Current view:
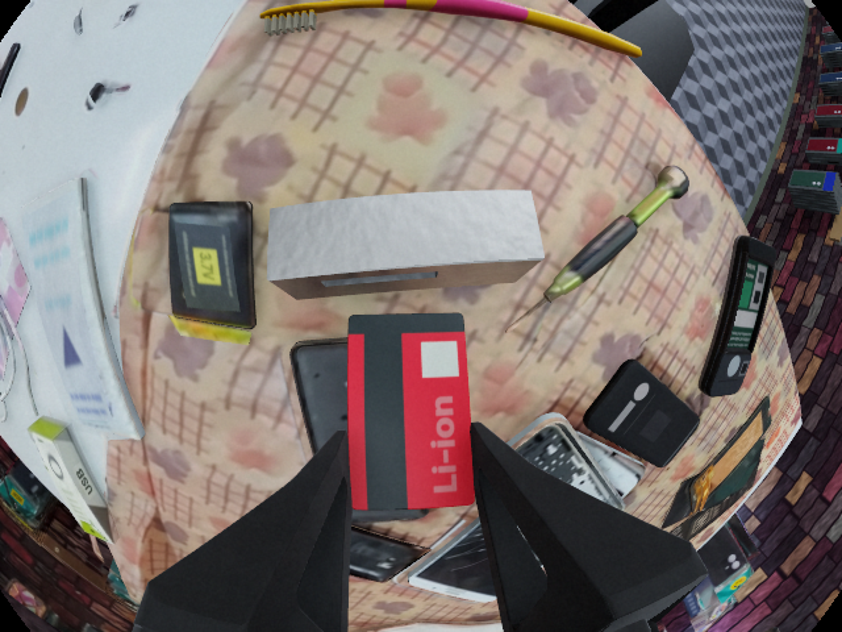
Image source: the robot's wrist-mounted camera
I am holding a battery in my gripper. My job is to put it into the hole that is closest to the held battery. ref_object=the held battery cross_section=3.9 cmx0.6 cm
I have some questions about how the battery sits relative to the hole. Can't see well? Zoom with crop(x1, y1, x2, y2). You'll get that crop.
crop(220, 170, 590, 540)
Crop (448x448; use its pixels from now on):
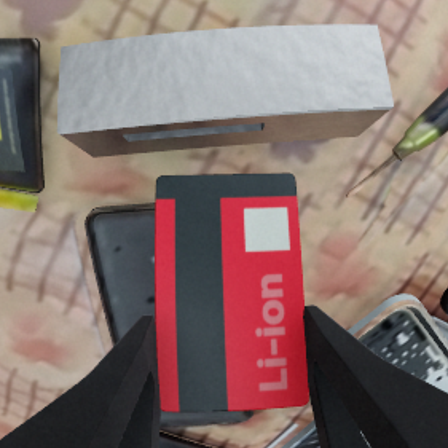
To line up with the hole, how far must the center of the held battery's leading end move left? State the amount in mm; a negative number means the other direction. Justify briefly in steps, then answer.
Leading end at [225, 177], hole at [194, 132]
Gap along the axis ≈ 13.8 mm
Pushed straight in, it lands at [221, 130]
Its miss has a component of 27.9 px right
Scale that way ≈ 3.46 px/mm
Offset = 27.9 / 3.46 = 8.1 mm
=> 8.1
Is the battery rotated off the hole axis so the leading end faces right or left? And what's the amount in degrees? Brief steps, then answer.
Leading end at [225, 177]
50 mm back along its center line: [231, 358]
If it were straight, that would be at [241, 352]
The difference has a component of 10.7 px left
At about 3.68 px/mm, that's 10.7 / 3.68 = 2.9 mm
Its tail end leans asin(2.9 / 50) = 3° that way, so its leading end points right
=> Right, 3 deg
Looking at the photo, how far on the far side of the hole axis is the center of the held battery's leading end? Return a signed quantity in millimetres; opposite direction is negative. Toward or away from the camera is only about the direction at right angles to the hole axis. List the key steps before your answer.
Leading end at [225, 177], hole at [194, 132]
Gap along the axis ≈ 13.8 mm
Pushed straight in, it lands at [221, 130]
Its miss has a component of 0.1 px to the far side
Scale that way ≈ 0.92 px/mm
Offset = 0.1 / 0.92 = 0.1 mm
=> 0.1
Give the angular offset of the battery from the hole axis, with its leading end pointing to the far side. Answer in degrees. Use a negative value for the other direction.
10
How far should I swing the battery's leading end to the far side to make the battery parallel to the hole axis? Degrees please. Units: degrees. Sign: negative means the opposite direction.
-10
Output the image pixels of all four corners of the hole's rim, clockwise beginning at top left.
[122, 135], [265, 123], [262, 130], [128, 141]
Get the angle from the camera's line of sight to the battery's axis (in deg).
71 deg
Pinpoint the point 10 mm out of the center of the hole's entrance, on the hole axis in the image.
[196, 166]
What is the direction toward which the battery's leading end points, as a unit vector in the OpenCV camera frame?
[-0.04, -0.95, 0.32]
